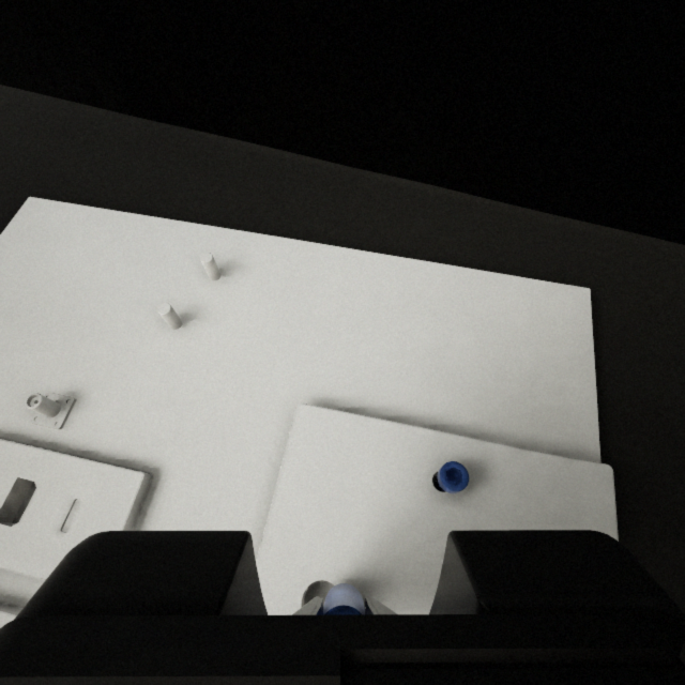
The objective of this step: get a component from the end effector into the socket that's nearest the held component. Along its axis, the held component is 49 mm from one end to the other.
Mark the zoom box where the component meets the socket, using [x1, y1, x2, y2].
[270, 520, 420, 670]
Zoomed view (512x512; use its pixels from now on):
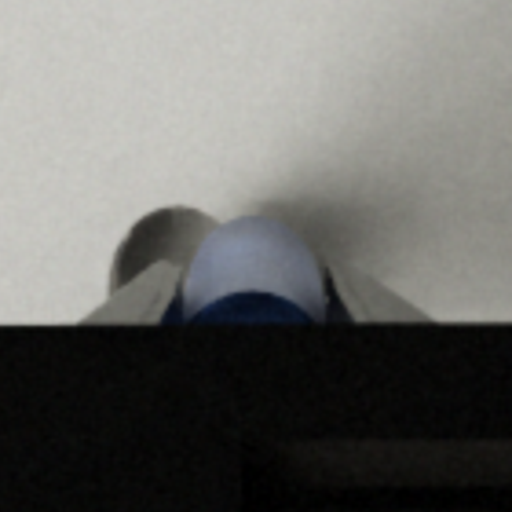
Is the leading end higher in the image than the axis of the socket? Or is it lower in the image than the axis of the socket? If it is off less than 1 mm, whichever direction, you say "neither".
neither
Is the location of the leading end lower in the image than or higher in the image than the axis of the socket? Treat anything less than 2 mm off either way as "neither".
neither
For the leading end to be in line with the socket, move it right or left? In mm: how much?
9 mm left
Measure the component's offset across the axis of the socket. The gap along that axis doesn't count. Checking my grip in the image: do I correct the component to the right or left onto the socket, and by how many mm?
Left, 9 mm
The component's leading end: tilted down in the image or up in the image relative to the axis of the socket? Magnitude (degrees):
3 degrees up
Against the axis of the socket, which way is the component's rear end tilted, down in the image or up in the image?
Down
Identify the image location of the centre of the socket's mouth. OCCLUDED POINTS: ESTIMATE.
(177, 287)
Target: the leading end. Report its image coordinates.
(255, 291)
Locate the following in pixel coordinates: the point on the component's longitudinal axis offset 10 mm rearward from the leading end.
(255, 308)
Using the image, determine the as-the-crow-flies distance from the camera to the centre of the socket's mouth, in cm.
20.0 cm
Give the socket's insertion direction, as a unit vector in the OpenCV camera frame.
[0.01, 0.45, 0.89]
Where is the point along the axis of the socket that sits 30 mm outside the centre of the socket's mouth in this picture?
(160, 321)
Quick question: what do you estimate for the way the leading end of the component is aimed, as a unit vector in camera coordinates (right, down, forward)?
[0.01, 0.40, 0.92]
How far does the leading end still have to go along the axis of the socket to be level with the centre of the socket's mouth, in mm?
Unclear from nearly end-on: roughly 0 to 17 mm. A side view would settle it.
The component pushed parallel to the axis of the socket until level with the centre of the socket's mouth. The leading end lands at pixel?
(255, 288)
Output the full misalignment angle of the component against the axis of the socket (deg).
3
